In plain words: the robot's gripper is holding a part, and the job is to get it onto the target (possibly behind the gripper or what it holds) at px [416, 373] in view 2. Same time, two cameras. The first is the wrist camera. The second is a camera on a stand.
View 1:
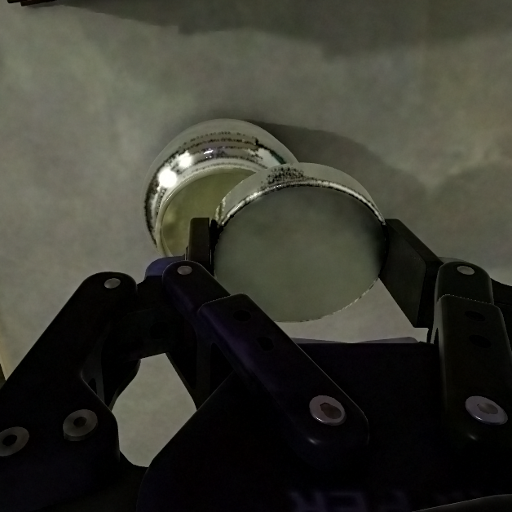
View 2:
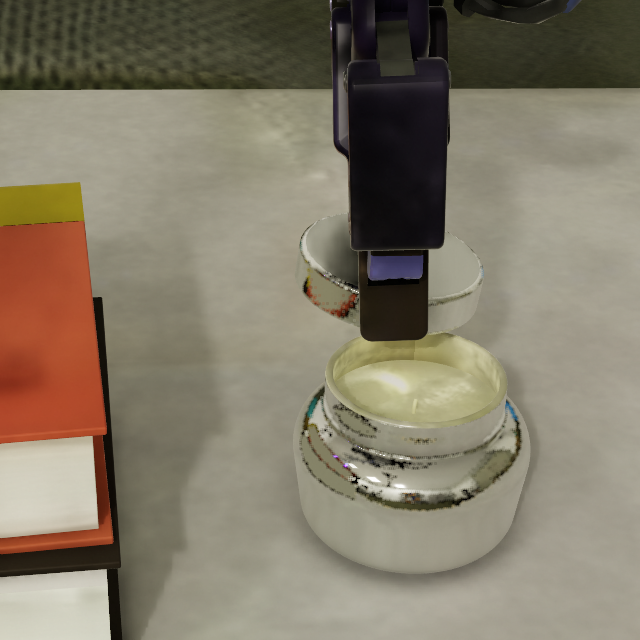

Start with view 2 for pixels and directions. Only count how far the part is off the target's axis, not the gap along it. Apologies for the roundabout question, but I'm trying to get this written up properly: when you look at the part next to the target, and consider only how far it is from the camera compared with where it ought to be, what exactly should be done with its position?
Move it closer to the camera
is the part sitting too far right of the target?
no
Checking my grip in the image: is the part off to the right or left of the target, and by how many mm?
Left, 12.2 mm
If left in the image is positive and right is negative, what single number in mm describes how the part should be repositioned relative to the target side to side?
-12.2 mm
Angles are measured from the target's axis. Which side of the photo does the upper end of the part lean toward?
The right.
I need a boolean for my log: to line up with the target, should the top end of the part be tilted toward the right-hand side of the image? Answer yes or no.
no
